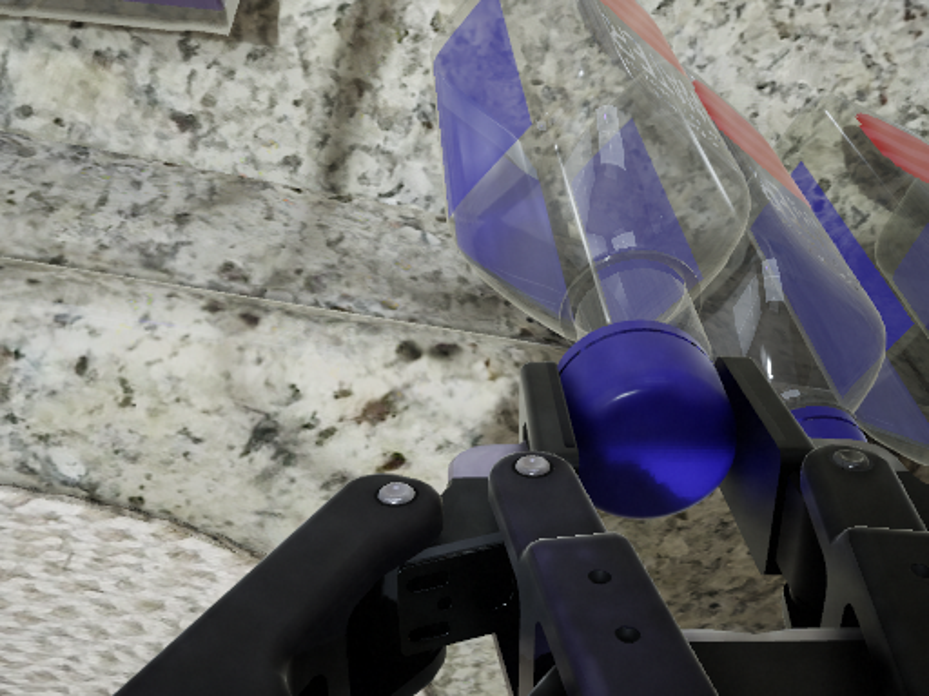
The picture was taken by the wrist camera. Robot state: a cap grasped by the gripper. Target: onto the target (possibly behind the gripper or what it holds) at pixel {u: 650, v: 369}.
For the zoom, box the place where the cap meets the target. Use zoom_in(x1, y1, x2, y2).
zoom_in(420, 150, 790, 520)
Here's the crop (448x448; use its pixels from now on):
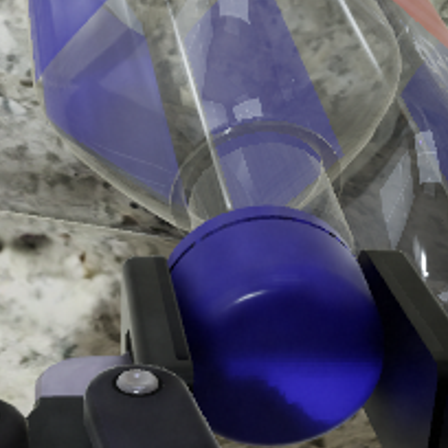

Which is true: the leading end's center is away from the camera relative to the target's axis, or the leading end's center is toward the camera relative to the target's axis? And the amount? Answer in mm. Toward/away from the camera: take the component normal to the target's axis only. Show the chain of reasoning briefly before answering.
Leading end at (256, 293), target at (279, 264)
Gap along the axis ≈ 17.0 mm
Pushed straight on, it lands at (235, 222)
Its miss has a component of 53.3 px toward the camera
Scale that way ≈ 4.37 px/mm
Offset = 53.3 / 4.37 = 12.2 mm
So: 12.2 mm toward

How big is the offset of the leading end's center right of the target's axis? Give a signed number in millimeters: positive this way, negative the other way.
-4.8

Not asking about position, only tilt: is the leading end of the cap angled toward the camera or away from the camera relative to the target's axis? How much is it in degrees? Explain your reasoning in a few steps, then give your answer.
Leading end at (256, 293)
20 mm back along its center line: (281, 372)
If it were straight, that would be at (286, 393)
The difference has a component of 19.0 px toward the camera
At about 4.71 px/mm, that's 19.0 / 4.71 = 4.0 mm
Its back end leans asin(4.0 / 20) = 12° that way, so its leading end points away from the camera
So: 12° away
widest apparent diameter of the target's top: 153 px
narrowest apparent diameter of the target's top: 108 px
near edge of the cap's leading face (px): (229, 210)
